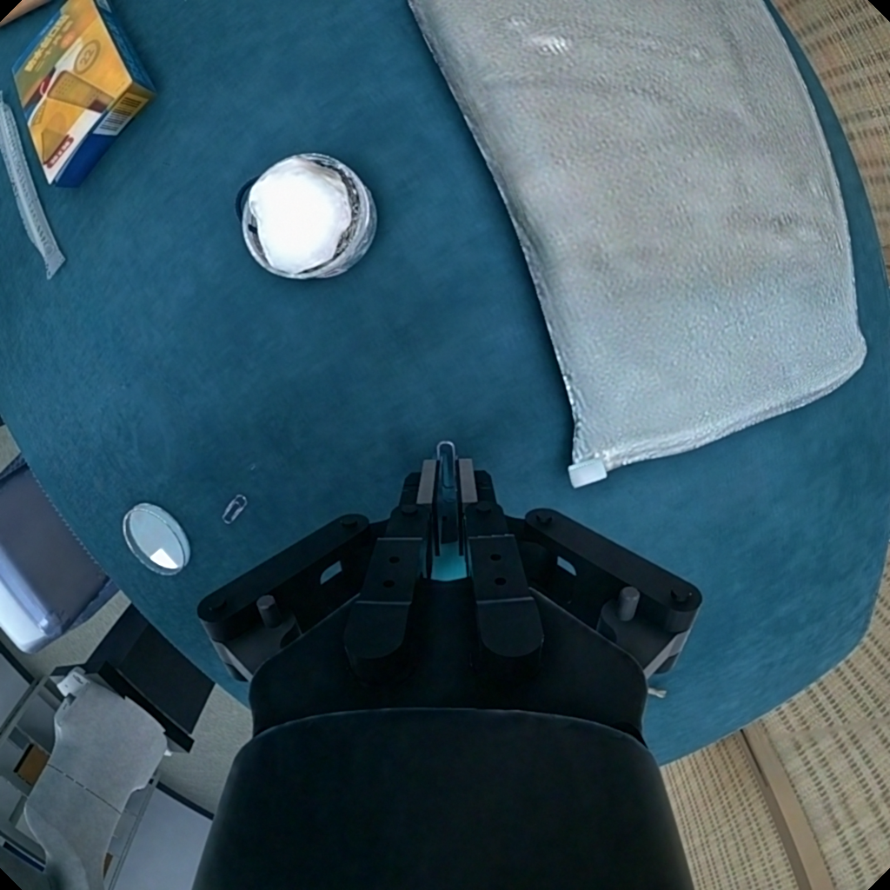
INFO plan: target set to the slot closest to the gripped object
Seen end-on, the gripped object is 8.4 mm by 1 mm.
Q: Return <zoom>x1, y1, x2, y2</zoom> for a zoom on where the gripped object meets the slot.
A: <zoom>400, 430, 500, 530</zoom>
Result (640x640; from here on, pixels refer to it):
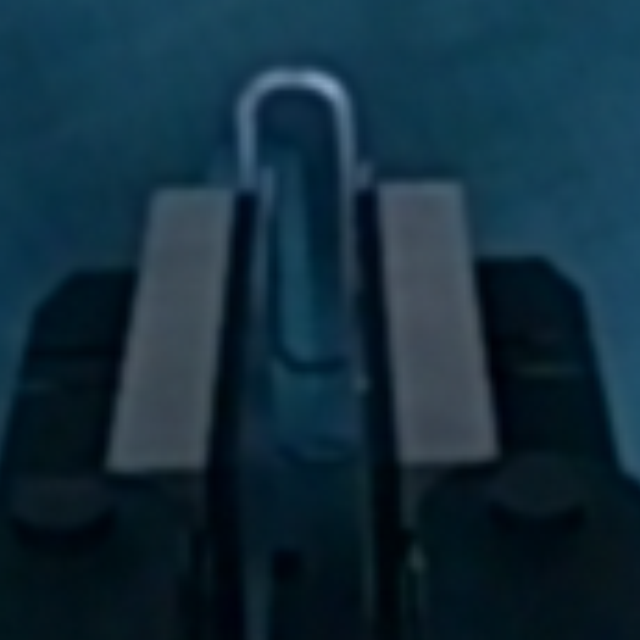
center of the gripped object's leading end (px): (320, 467)
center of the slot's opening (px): (222, 563)
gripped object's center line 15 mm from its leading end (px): (310, 264)
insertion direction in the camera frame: [-0.02, 0.93, 0.38]
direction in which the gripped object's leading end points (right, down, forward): [0.05, 0.93, 0.37]
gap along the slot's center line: 3 mm
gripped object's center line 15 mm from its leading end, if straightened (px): (327, 265)

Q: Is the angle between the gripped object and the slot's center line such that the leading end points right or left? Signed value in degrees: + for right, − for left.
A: +4

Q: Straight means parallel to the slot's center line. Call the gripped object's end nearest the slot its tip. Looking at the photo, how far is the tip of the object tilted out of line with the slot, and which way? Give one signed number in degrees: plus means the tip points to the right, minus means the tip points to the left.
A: 4°

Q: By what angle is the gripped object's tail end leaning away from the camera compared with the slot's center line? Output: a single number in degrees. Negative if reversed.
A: 0

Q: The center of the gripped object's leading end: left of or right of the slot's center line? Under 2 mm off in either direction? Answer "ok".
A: right

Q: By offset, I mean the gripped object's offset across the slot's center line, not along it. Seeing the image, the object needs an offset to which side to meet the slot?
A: The left

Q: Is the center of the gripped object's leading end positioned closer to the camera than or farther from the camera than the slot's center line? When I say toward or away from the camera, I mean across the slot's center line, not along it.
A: farther

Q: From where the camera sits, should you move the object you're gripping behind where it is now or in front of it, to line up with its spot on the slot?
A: In front
